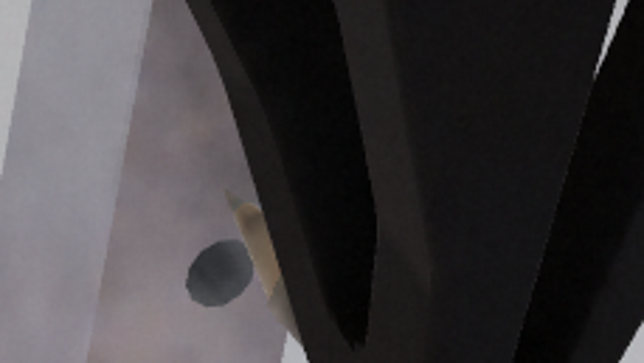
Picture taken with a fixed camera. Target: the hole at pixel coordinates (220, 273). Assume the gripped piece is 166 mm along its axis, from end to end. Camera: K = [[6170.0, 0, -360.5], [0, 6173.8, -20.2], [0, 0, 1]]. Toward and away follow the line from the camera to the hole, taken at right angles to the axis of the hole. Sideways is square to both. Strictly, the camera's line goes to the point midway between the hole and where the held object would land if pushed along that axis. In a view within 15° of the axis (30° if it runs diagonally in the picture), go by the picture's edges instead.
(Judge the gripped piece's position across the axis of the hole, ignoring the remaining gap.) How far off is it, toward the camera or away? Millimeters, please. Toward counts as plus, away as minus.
+7.1 mm
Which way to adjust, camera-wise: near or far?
Far.
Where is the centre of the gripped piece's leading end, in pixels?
[222, 187]
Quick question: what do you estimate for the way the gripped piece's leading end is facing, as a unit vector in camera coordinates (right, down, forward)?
[-0.38, -0.48, 0.79]
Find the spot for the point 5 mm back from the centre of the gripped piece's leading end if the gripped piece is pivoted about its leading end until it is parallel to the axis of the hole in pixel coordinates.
[250, 217]
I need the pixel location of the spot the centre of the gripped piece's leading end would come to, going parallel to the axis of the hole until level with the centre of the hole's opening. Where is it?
[220, 185]
